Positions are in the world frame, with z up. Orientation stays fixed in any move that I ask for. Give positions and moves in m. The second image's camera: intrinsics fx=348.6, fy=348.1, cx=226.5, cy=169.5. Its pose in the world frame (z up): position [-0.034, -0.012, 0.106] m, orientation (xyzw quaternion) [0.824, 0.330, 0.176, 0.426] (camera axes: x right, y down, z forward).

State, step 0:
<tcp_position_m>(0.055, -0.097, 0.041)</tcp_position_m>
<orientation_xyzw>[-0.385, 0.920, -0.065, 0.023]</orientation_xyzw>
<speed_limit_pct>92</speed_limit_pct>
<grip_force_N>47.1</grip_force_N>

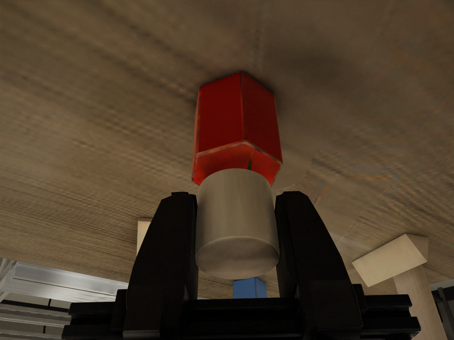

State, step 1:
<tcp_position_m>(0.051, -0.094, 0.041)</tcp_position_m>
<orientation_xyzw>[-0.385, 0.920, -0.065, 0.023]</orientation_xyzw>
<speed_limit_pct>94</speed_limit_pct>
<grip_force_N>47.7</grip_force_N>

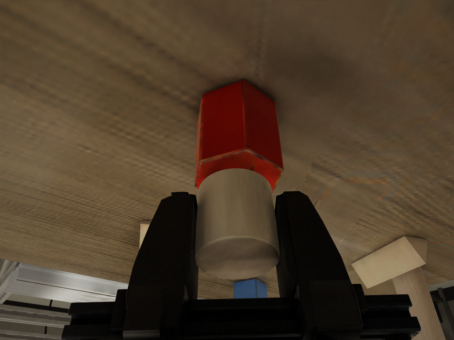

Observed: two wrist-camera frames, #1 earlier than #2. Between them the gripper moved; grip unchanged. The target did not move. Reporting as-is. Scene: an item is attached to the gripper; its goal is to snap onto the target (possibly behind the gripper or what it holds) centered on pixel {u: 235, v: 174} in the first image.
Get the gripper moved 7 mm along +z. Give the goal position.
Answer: (0.051, -0.094, 0.048)

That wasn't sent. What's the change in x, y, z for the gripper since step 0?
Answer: (-0.004, 0.003, 0.000)
